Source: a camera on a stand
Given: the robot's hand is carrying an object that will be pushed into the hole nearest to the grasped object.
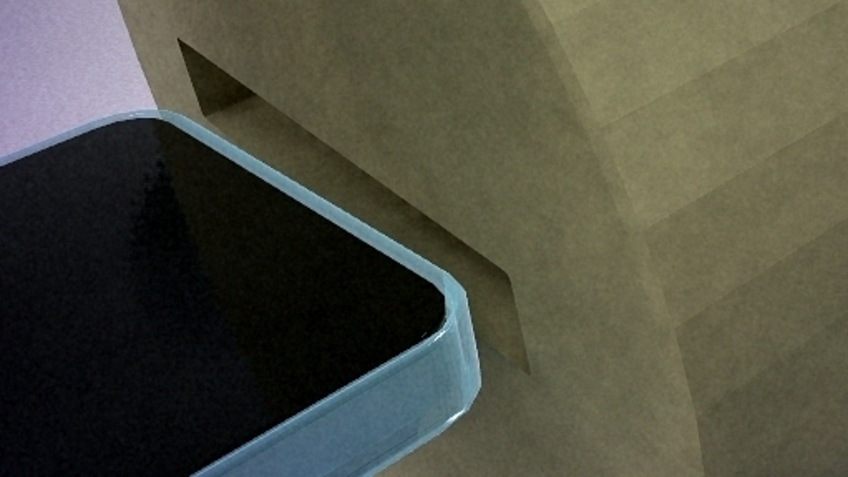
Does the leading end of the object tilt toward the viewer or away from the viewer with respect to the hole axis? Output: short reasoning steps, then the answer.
Leading end at (308, 218)
30 mm back along its center line: (55, 341)
If it were straight, that would be at (53, 346)
The difference has a component of 2.6 px toward the viewer
At about 0.94 px/mm, that's 2.6 / 0.94 = 2.8 mm
Its back end leans asin(2.8 / 30) = 5° that way, so its leading end points away from the viewer
Final answer: Away

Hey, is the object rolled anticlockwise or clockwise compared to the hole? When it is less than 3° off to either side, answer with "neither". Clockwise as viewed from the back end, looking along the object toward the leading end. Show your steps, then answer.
Across its leading end, its midline runs from (299, 181) to (317, 254)
Matched to the hole, that would run from (300, 181) to (317, 254)
So it's rolled about 1° anticlockwise
Final answer: neither

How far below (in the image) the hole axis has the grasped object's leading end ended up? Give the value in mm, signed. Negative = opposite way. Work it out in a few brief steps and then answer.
Leading end at (308, 218), hole at (325, 179)
Gap along the axis ≈ 3.0 mm
Pushed straight in, it lands at (331, 207)
Its miss has a component of 27.4 px toward the bottom of the picture
Scale that way ≈ 8.71 px/mm
Offset = 27.4 / 8.71 = 3.1 mm
Final answer: 3.1

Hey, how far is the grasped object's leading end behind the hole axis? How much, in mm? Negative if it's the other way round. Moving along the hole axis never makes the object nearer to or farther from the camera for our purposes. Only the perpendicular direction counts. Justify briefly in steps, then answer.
Leading end at (308, 218), hole at (325, 179)
Gap along the axis ≈ 3.0 mm
Pushed straight in, it lands at (331, 207)
Its miss has a component of 7.2 px away from the viewer
Scale that way ≈ 2.59 px/mm
Offset = 7.2 / 2.59 = 2.8 mm
Final answer: 2.8

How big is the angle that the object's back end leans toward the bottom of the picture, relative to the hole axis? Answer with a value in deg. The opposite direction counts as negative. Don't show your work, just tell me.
-1

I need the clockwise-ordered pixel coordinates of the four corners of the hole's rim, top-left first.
(176, 36), (509, 274), (532, 378), (203, 116)

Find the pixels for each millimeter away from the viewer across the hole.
2.6
